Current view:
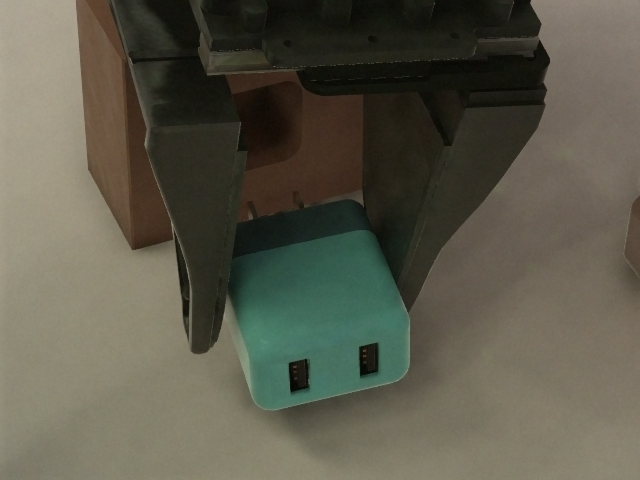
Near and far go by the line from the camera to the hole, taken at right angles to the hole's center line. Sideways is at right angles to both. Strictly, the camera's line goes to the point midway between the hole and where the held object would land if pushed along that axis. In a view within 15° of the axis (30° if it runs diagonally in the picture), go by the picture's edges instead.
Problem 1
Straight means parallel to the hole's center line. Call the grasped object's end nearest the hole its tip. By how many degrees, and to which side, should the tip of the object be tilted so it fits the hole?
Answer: 9° to the left
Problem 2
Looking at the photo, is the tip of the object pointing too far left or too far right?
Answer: It's pointing too far right.
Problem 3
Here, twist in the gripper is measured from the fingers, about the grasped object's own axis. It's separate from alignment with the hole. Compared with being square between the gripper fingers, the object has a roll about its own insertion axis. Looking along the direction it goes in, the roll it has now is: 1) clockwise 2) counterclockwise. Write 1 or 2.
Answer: 2
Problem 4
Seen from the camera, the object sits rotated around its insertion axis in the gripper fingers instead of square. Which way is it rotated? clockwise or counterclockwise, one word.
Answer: counterclockwise
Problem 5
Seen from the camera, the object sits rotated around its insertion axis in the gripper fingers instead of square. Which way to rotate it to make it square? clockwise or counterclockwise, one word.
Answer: clockwise
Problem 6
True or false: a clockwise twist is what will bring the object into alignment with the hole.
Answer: True
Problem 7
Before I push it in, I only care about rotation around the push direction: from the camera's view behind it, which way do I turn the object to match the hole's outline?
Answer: Clockwise
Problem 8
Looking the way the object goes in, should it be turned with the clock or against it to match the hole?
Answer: With it
